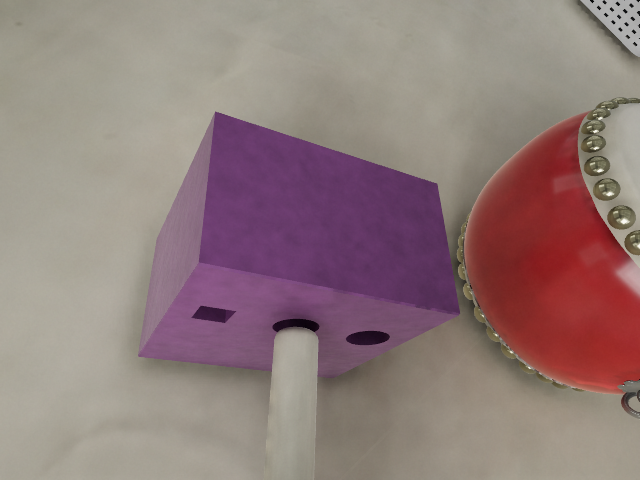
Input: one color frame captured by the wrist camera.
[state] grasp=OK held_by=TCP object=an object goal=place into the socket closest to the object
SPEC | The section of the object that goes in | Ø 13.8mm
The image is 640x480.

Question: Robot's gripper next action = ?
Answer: Swing the object's tail end 3° right, pivoting on its leading end. Move the object 7.6 mm away from the camera. Then slide it straight in.
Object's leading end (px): [296, 332]
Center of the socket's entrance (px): [296, 327]
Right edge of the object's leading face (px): [317, 332]
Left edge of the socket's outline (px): [272, 327]
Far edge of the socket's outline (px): [296, 335]
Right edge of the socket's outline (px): [319, 327]
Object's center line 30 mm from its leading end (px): [291, 432]
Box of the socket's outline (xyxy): [272, 318, 319, 335]
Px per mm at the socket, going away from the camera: 1.0
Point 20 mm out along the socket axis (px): [296, 388]
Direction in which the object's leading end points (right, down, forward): [0.03, -0.86, 0.51]
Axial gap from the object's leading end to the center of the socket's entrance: 4.3 mm
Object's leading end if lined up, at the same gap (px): [296, 339]
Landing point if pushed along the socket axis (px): [296, 319]
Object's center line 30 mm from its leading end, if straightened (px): [297, 432]
